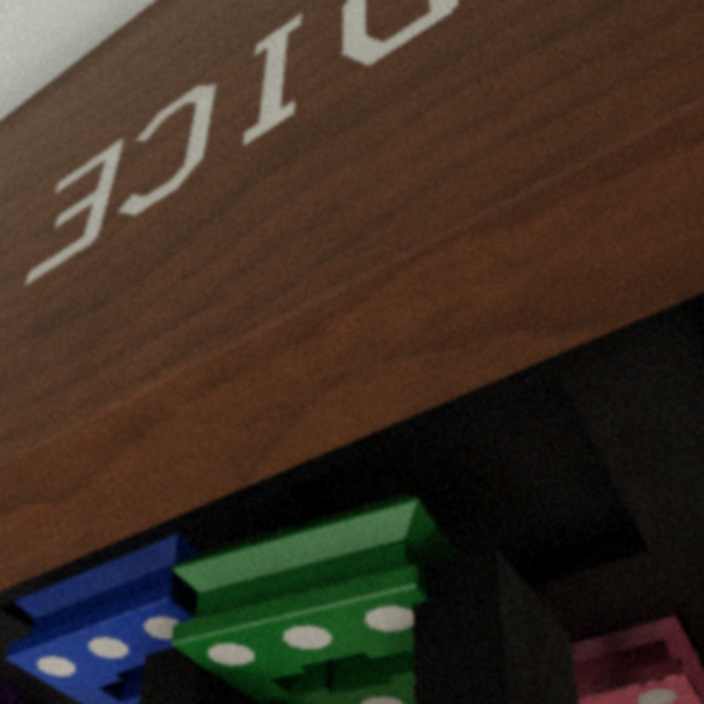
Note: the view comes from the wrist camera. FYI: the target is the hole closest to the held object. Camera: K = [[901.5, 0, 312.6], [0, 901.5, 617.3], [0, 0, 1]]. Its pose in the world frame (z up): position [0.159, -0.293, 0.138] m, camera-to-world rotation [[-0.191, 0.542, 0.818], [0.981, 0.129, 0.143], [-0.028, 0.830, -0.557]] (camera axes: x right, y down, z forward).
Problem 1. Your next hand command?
Tilt the held object's back end 4° towards the camera, pivoting on its leading end. Roll it 4° counterclockwise, as seen from its back end. Shift the held object 13 mm right and 3 mm towards the camera. Then slide it straight in.
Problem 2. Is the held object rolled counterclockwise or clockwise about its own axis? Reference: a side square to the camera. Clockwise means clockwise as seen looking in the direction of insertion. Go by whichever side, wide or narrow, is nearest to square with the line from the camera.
counterclockwise
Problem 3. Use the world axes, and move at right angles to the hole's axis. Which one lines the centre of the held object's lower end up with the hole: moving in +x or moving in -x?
-x
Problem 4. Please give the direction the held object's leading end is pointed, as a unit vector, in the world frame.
[-0.07, -0.01, -1.00]
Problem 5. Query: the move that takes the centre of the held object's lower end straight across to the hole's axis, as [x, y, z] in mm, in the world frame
[-6.6, 11.8, 0.0]
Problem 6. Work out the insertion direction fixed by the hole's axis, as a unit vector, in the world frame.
[0.00, 0.00, -1.00]
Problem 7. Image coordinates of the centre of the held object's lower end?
[349, 579]
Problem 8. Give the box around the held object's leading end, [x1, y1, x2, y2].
[185, 481, 499, 651]
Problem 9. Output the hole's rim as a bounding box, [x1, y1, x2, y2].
[285, 374, 650, 623]
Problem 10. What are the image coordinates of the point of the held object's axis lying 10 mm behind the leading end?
[347, 665]
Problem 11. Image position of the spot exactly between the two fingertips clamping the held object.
[349, 649]
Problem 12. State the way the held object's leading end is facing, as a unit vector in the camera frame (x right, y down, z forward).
[0.04, -0.87, 0.49]
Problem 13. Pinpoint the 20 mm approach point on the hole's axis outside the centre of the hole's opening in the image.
[490, 689]
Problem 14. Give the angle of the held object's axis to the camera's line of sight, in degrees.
58°
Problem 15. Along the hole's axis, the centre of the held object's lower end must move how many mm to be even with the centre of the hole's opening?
5 mm
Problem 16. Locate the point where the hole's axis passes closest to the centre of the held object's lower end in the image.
[478, 557]
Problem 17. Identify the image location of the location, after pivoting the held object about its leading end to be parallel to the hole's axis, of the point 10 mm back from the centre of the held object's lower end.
[348, 661]
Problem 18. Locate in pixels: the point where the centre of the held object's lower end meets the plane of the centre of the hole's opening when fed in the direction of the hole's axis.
[349, 543]
